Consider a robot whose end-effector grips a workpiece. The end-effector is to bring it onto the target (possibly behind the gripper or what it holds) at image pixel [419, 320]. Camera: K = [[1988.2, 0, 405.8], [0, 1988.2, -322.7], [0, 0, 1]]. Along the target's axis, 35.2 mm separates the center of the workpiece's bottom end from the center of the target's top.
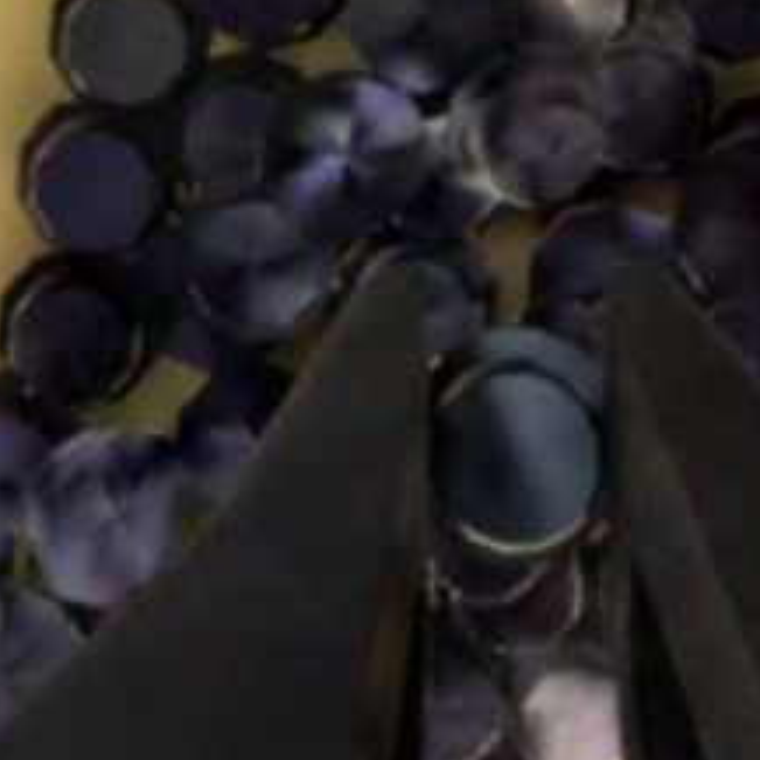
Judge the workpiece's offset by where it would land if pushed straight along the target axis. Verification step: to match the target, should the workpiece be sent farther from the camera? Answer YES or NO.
YES
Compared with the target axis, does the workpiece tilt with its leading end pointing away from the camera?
yes
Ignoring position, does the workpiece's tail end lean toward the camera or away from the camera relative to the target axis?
toward
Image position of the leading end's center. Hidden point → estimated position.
[514, 442]
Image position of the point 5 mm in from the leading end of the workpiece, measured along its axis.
[517, 458]
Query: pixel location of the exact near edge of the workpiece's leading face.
[495, 326]
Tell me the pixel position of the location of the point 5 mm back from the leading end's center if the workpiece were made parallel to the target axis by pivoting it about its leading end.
[522, 479]
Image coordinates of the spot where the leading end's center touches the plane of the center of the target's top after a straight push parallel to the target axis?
[472, 249]
